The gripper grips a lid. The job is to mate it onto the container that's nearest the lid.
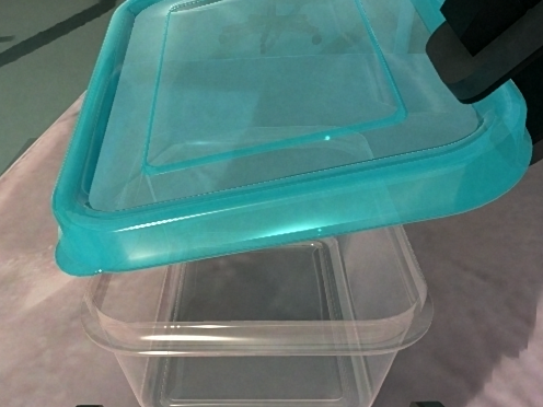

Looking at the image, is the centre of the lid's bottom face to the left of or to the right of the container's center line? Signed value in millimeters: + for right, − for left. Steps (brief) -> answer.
Bottom at (263, 77), container at (252, 199)
Gap along the axis ≈ 43.1 mm
Pushed straight on, it lands at (263, 205)
Its miss has a component of 11.0 px right
Scale that way ≈ 2.8 px/mm
Offset = 11.0 / 2.8 = 3.9 mm
So: +3.9
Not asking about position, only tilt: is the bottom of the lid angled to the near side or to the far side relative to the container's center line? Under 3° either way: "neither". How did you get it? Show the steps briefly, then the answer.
If it were straight, the lid would be seen about 73° from end-on
It's seen about 64° from end-on
Its back end leans 73 - 64 = 9° to the near side, so its bottom points to the far side
So: far side
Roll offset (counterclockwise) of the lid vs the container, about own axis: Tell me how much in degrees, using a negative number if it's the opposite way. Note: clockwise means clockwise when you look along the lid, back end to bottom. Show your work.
Across its bottom, its midline runs from (93, 117) to (457, 31)
Matched to the container, that would run from (93, 115) to (458, 32)
So it's rolled about 1° counterclockwise
So: +1
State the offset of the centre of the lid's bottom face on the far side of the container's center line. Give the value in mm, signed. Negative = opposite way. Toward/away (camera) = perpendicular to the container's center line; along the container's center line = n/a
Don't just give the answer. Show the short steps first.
Bottom at (263, 77), container at (252, 199)
Gap along the axis ≈ 43.1 mm
Pushed straight on, it lands at (263, 205)
Its miss has a component of 6.0 px to the near side
Scale that way ≈ 1.4 px/mm
Offset = 6.0 / 1.4 = 4.3 mm
So: -4.3
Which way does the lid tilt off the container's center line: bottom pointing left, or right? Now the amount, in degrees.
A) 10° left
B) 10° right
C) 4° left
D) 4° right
B
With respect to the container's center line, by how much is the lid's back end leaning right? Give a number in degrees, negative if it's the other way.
-10
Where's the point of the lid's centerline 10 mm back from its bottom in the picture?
(257, 43)
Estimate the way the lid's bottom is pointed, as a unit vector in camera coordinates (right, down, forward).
[0.23, 0.61, 0.76]
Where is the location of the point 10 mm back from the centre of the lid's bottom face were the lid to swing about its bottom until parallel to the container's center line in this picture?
(263, 40)
